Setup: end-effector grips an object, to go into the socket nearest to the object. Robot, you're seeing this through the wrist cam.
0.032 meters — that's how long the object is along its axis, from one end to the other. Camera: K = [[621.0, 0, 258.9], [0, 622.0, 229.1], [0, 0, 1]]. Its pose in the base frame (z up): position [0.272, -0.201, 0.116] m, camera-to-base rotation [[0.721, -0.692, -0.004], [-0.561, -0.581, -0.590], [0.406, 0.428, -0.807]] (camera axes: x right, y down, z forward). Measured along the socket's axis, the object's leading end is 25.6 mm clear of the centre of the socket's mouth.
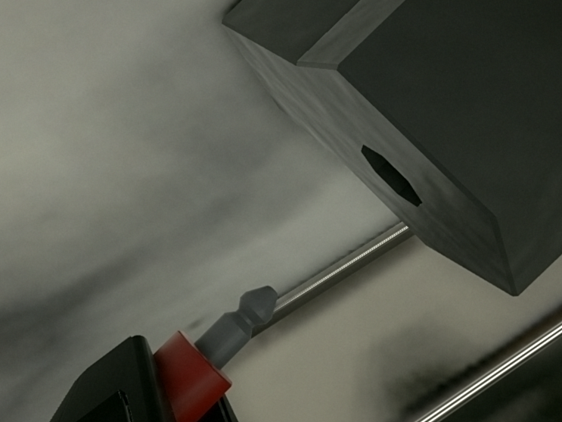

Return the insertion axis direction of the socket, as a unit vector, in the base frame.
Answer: [1.00, 0.00, 0.00]
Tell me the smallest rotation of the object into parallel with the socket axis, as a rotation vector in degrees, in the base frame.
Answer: [0, -7, 4]
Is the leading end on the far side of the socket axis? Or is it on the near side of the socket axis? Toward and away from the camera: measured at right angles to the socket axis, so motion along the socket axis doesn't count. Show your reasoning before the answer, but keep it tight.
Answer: Leading end at [273, 289], socket at [390, 176]
Gap along the axis ≈ 25.6 mm
Pushed straight in, it lands at [387, 180]
Its miss has a component of 4.8 px to the far side
Scale that way ≈ 1.28 px/mm
Offset = 4.8 / 1.28 = 3.8 mm
So: far side
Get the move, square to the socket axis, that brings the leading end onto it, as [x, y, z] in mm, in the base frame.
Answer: [0.0, 2.6, 2.7]
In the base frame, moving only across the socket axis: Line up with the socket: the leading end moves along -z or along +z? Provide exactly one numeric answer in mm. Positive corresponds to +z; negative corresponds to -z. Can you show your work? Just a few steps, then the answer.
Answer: Move toward the bottom of the picture ≈ -0.1 mm, along [0.00, -0.75, 0.66]
Move to the far side ≈ -3.8 mm, along [0.00, -0.66, -0.75]
z: -0.1 × 0.66 + -3.8 × -0.75 = 2.8 mm
So: 2.8
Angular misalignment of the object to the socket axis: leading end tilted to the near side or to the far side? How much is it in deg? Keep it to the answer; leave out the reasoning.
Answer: far side, 8°
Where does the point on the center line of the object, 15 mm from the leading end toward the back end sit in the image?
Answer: [207, 356]
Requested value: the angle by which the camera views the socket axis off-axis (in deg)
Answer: 78°
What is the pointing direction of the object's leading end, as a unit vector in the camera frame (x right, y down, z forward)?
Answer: [0.71, -0.69, 0.14]
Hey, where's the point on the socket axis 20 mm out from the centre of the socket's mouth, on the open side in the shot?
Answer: [298, 265]
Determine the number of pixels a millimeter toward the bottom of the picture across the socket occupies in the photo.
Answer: 6.4
